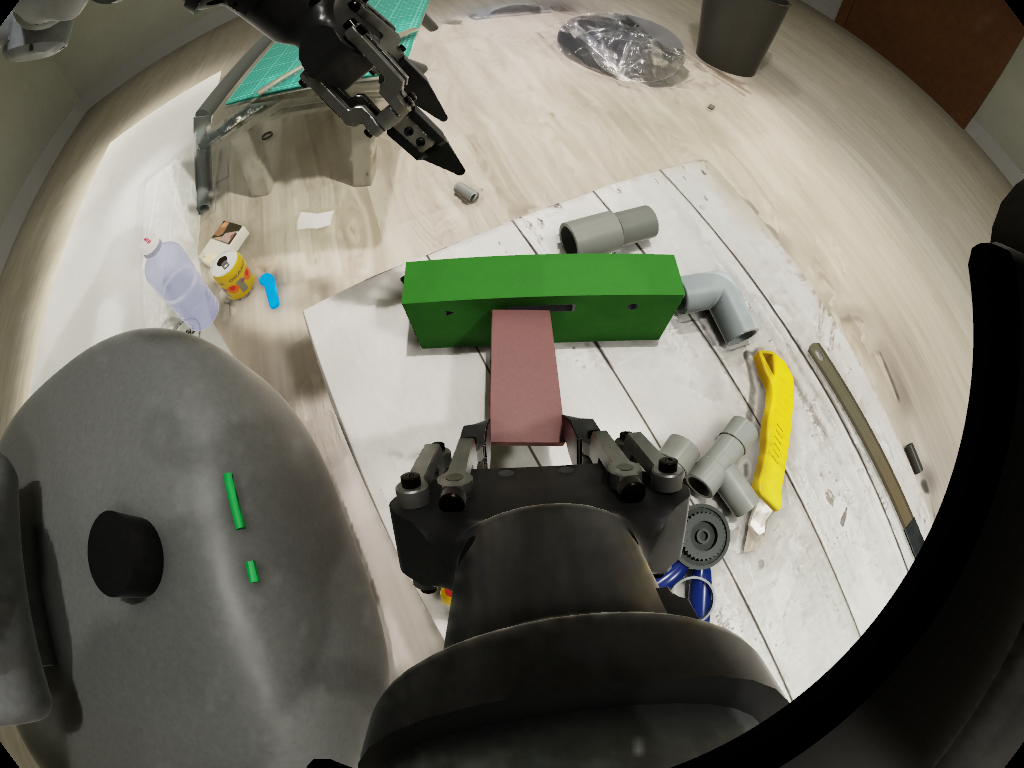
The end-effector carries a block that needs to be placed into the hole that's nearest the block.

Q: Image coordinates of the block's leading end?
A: (520, 312)

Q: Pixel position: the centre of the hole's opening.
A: (542, 308)

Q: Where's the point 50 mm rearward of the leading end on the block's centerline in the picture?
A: (524, 386)

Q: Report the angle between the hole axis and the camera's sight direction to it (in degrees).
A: 58°

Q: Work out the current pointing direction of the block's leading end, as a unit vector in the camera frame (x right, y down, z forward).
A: [-0.03, -0.91, 0.40]

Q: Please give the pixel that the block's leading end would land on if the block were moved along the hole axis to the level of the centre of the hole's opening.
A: (520, 309)

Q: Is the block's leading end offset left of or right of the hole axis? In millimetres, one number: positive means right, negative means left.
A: -13.5

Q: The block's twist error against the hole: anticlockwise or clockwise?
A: The twist error is clockwise.

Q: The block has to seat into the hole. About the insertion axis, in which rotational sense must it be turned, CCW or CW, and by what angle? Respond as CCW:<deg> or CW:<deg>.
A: CCW:6

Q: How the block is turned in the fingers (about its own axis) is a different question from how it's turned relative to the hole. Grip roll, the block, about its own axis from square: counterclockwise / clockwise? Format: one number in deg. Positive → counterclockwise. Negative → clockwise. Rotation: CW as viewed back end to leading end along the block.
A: -6

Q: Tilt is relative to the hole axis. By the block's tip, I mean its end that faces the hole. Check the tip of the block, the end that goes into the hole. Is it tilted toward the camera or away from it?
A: Away from it

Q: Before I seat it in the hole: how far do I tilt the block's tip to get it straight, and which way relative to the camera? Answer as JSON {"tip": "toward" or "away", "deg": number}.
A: {"tip": "toward", "deg": 2}
